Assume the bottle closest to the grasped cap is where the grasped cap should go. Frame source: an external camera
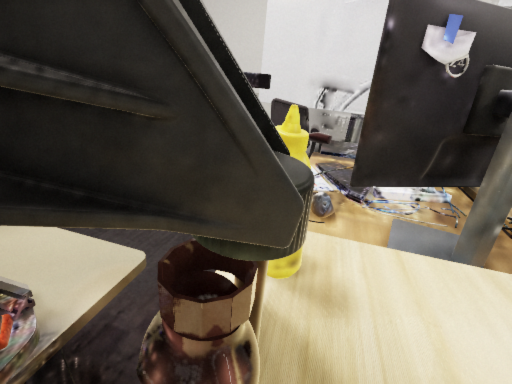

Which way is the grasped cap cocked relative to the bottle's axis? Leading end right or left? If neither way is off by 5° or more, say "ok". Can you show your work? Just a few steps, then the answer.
Leading end at (249, 222)
10 mm back along its center line: (251, 194)
If it were straight, that would be at (252, 194)
The difference has a component of 0.6 px left
At about 3.28 px/mm, that's 0.6 / 3.28 = 0.2 mm
Its top leans asin(0.2 / 10) = 1° that way, so its leading end points right
Answer: ok
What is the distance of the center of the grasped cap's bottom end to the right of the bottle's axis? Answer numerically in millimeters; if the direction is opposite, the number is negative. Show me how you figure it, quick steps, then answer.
Leading end at (249, 222), bottle at (209, 263)
Gap along the axis ≈ 17.5 mm
Pushed straight on, it lands at (245, 266)
Its miss has a component of 36.8 px right
Scale that way ≈ 2.9 px/mm
Offset = 36.8 / 2.9 = 12.7 mm
Answer: 12.7
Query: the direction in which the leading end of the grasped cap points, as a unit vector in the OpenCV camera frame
[-0.07, 0.91, 0.40]
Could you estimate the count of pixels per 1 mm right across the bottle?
2.9
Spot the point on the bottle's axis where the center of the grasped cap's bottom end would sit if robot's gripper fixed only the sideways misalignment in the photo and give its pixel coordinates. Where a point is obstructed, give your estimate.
(209, 219)
